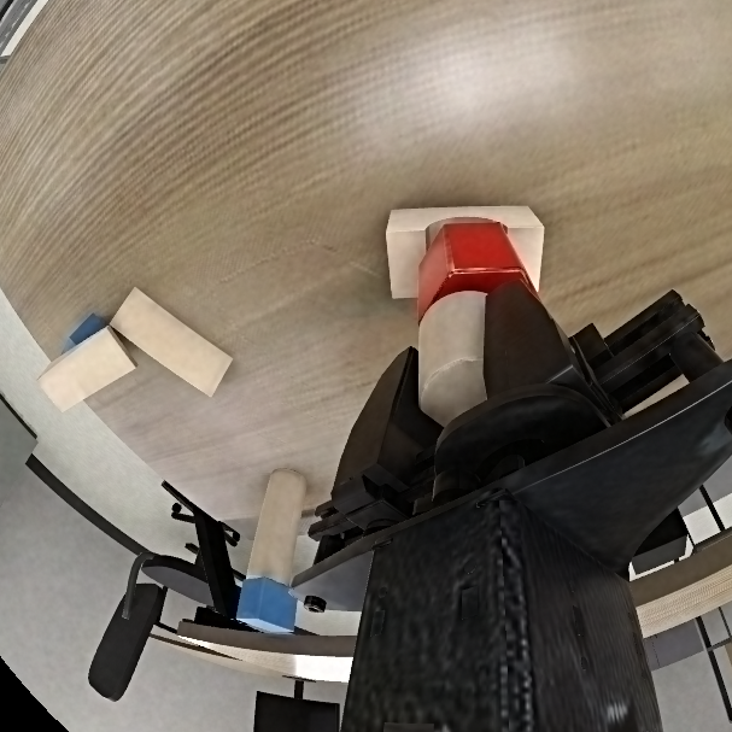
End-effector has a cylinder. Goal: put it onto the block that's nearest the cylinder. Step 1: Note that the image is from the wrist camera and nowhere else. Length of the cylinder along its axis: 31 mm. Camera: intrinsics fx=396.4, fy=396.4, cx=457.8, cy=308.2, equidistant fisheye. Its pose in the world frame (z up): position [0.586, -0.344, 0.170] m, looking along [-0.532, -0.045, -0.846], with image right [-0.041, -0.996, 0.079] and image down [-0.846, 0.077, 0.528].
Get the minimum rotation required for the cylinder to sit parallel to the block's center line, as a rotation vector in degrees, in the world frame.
[0, 0, 0]
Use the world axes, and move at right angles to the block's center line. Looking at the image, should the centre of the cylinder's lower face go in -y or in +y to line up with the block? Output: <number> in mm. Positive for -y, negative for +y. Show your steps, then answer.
Move right ≈ 5.8 mm, along [0.15, -0.99, 0.00]
Move away from the camera ≈ 0.6 mm, along [-0.99, -0.15, 0.00]
y: 5.8 × -0.99 + 0.6 × -0.15 = -5.8 mm
So: 5.8
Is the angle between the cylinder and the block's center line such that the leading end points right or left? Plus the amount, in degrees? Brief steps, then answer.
Leading end at (467, 331)
30 mm back along its center line: (478, 401)
If it were straight, that would be at (478, 401)
The difference has a component of 0.6 px left
At about 4.09 px/mm, that's 0.6 / 4.09 = 0.1 mm
Its rear end leans asin(0.1 / 30) = 0° that way
So: 0 degrees
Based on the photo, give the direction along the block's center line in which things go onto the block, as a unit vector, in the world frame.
[0.00, 0.00, -1.00]
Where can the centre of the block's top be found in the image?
(484, 323)
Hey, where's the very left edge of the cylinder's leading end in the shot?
(420, 340)
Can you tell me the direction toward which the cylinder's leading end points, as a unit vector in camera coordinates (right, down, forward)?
[-0.07, -0.52, 0.85]
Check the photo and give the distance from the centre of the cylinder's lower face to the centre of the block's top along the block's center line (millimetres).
2.9 mm
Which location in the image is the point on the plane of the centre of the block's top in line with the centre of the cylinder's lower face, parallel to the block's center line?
(466, 326)
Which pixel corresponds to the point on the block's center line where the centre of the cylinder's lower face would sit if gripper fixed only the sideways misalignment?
(486, 329)
